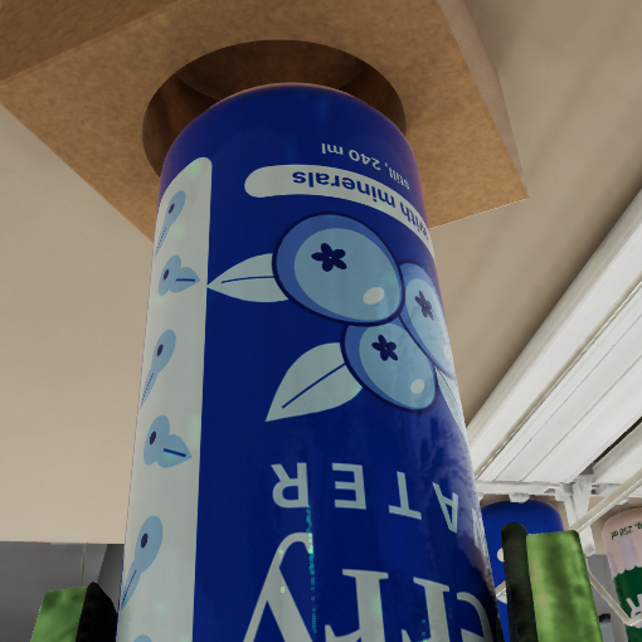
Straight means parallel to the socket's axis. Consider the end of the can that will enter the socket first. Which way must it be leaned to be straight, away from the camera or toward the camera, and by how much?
Toward the camera, 6°

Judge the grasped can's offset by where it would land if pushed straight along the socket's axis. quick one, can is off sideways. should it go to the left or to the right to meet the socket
to the left

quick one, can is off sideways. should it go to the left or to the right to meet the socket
to the left
